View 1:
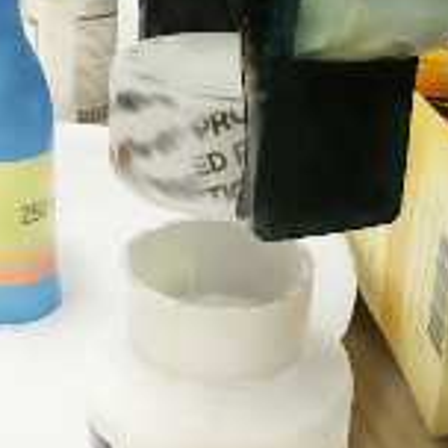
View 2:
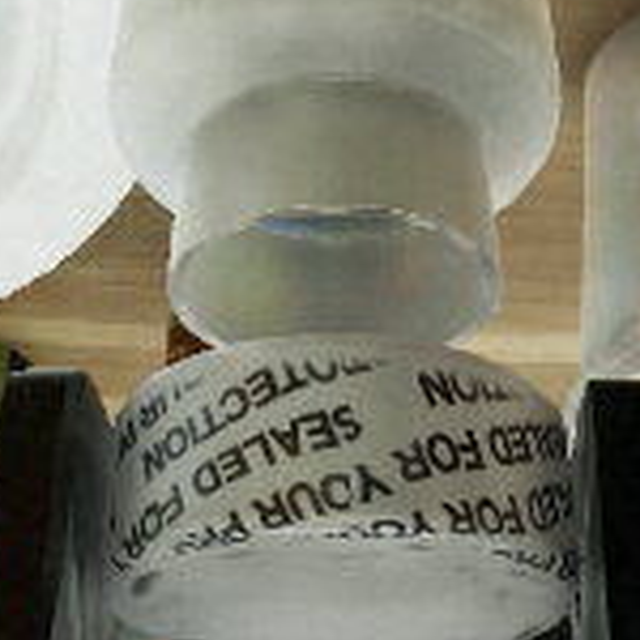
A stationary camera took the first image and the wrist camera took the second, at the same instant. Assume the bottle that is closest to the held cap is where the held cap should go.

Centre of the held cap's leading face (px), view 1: (233, 170)
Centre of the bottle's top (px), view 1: (217, 258)
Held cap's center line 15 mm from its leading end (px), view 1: (239, 75)
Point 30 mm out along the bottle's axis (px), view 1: (224, 74)
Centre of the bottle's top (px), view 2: (335, 298)
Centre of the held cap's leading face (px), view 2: (340, 432)
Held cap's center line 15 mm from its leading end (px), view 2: (341, 593)
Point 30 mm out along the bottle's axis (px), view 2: (339, 604)
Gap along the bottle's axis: 14.8 mm
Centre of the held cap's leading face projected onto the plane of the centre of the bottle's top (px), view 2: (338, 286)
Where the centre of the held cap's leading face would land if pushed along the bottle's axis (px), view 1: (230, 257)

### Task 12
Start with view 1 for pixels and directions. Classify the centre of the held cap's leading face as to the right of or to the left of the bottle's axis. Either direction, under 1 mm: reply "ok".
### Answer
Right

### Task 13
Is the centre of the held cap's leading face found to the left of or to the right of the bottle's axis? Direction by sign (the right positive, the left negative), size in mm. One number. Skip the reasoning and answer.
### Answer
+2.2

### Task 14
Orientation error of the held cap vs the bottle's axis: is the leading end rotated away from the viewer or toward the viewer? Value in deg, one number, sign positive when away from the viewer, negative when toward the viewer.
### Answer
-1

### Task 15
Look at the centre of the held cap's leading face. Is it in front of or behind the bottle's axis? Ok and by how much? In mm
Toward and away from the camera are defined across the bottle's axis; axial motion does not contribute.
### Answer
Behind, 0.5 mm

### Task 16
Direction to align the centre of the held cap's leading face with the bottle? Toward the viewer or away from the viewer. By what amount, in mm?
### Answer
Toward, 0.5 mm
